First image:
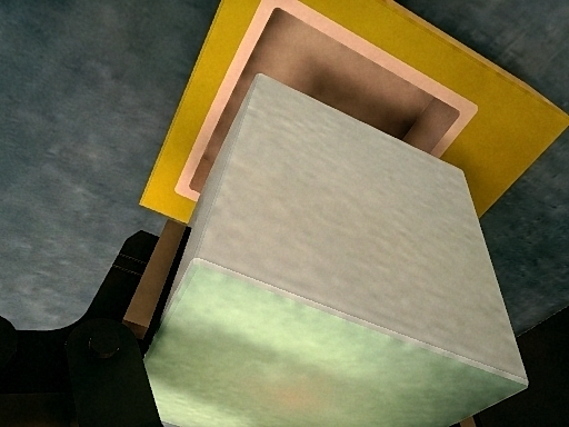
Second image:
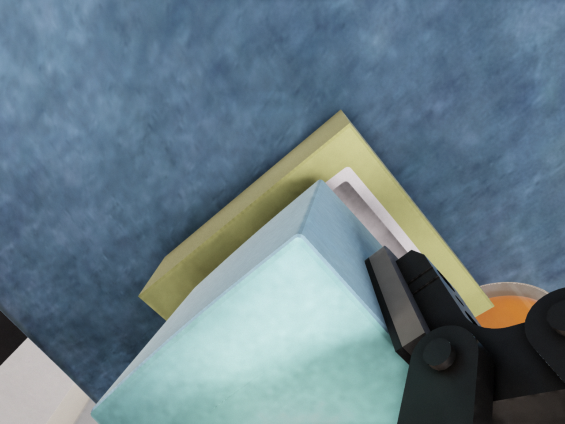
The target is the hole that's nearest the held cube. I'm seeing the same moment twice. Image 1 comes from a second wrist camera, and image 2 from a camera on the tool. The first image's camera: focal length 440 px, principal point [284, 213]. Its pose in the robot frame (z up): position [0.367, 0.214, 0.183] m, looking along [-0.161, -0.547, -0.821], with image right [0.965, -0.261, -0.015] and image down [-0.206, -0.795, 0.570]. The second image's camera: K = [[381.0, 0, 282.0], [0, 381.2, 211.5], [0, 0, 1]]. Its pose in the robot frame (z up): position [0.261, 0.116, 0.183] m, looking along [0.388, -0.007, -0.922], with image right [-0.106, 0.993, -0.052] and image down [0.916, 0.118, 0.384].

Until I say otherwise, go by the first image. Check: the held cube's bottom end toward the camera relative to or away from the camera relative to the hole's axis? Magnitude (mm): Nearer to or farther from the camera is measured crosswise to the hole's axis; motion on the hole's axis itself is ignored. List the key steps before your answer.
The first image: leading end at [310, 201], hole at [316, 152]
The second image: leading end at [313, 300], hole at [331, 289]
Let g be the gap along the axis, d the offset away from the first image's camera, and s the offset to the right in the first image
s ≈ -3.4 mm
In the first image it looks 16.5 mm out along the axis: 0.46 g + 0.89 d + 0.02 s = 16.5
In the second image it looks 3.6 mm out along the axis: 0.56 g - 0.33 d + 0.76 s = 3.6
Solving: g = 16.9 mm, d = 9.9 mm
=> Away, 9.9 mm

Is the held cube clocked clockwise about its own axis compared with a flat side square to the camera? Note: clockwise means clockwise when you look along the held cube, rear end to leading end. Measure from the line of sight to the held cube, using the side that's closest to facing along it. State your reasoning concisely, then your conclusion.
Across its leading end, its midline runs from [214, 161] to [397, 238]
Square to the camera, that would run from [209, 192] to [414, 210]
So it's rolled about 23° clockwise
=> Yes

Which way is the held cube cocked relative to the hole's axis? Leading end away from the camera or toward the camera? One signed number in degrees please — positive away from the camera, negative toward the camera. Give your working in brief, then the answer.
Leading end at [310, 201]
50 mm back along its center line: [299, 325]
If it were straight, that would be at [317, 309]
The difference has a component of 16.7 px away from the camera
At about 2.66 px/mm, that's 16.7 / 2.66 = 6.3 mm
Its rear end leans asin(6.3 / 50) = 7° that way, so its leading end points toward the camera
=> -7

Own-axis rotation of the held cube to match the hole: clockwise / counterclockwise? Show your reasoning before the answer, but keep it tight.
Across its leading end, its midline runs from [214, 161] to [397, 238]
Matched to the hole, that would run from [216, 157] to [394, 241]
So it's rolled about 2° counterclockwise
=> Clockwise

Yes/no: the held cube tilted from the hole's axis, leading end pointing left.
No

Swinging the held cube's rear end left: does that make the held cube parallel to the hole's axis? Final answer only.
No
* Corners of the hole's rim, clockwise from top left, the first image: [272, 3], [462, 112], [346, 257], [186, 188]
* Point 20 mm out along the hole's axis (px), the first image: [319, 180]
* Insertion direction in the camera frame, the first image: [0.02, -0.57, 0.82]
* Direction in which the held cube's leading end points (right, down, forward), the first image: [0.10, -0.67, 0.73]
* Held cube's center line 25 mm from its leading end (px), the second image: [307, 335]
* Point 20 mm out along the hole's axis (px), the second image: [334, 318]
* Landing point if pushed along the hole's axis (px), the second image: [312, 277]
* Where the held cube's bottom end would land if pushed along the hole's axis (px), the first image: [309, 177]
